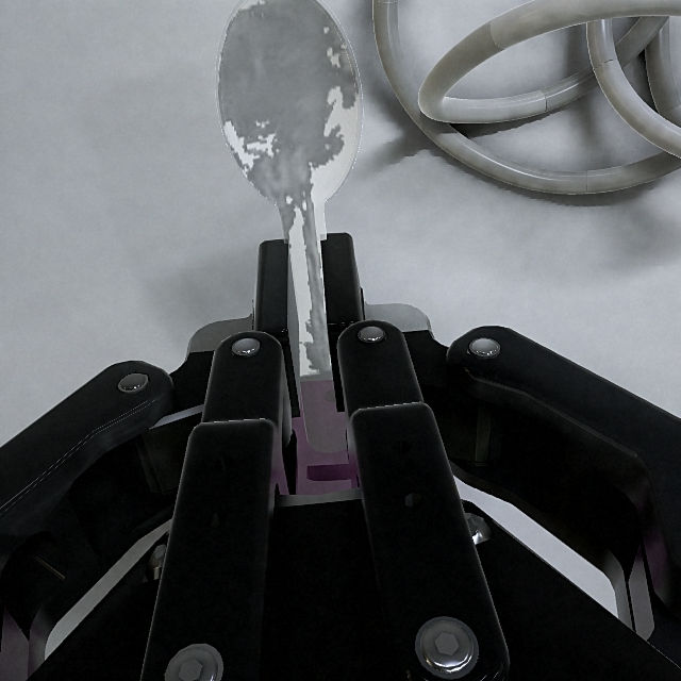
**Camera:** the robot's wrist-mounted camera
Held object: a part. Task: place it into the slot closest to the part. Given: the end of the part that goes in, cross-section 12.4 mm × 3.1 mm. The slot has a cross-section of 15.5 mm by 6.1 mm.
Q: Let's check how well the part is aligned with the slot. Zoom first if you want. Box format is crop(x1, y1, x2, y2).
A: crop(210, 310, 430, 530)
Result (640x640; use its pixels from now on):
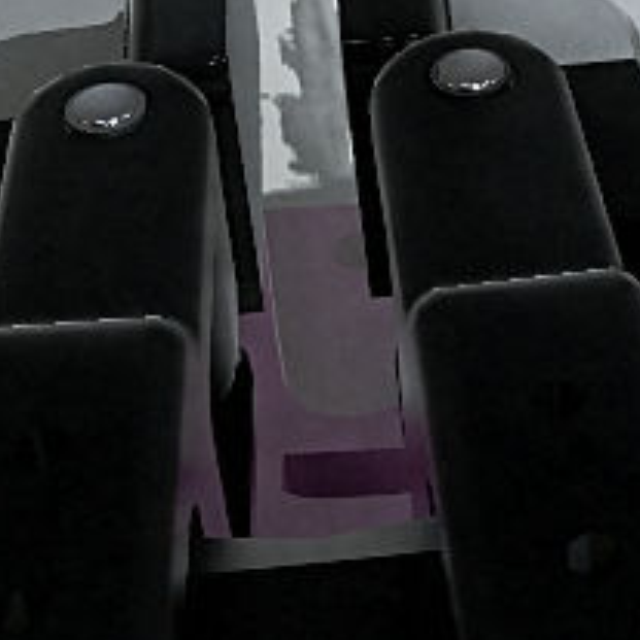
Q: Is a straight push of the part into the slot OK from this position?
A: Not yet. Shift the part 2.2 mm toward the viewer. Then guide it straight in.
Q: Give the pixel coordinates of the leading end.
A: [351, 409]
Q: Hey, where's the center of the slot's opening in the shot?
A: [360, 473]
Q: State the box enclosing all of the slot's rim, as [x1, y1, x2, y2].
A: [281, 446, 438, 498]
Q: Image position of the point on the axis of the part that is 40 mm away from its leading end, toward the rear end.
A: [315, 88]
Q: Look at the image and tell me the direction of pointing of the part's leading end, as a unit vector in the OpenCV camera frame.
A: [0.07, 0.78, 0.62]
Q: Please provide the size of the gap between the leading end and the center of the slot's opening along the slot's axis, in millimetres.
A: 6.8 mm
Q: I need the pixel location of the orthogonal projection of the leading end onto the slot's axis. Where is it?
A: [354, 425]
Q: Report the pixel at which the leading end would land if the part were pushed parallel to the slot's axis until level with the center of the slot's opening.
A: [357, 456]
